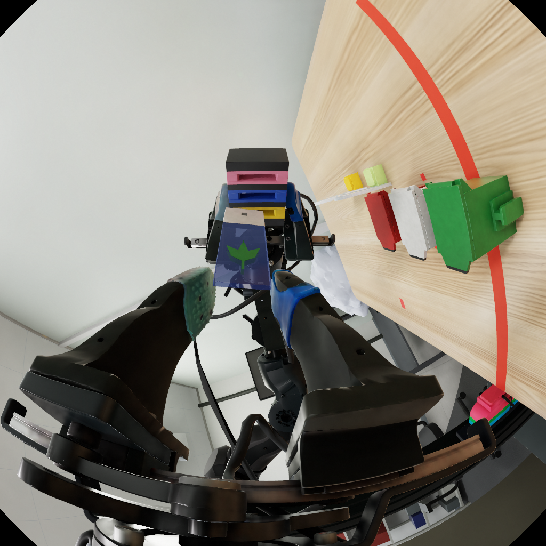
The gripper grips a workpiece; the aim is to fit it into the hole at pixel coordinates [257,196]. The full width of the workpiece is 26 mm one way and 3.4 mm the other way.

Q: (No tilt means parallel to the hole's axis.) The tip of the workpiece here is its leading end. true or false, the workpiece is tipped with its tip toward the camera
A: false

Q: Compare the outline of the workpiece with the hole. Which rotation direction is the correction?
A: Counterclockwise

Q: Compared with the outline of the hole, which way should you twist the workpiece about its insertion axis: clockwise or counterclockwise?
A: Twist it counterclockwise.

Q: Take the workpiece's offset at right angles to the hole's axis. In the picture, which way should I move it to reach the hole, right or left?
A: right

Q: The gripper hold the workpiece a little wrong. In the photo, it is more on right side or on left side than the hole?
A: Left side

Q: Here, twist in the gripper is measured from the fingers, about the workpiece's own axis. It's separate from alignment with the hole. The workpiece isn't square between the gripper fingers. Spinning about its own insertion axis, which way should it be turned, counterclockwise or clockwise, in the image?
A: counterclockwise
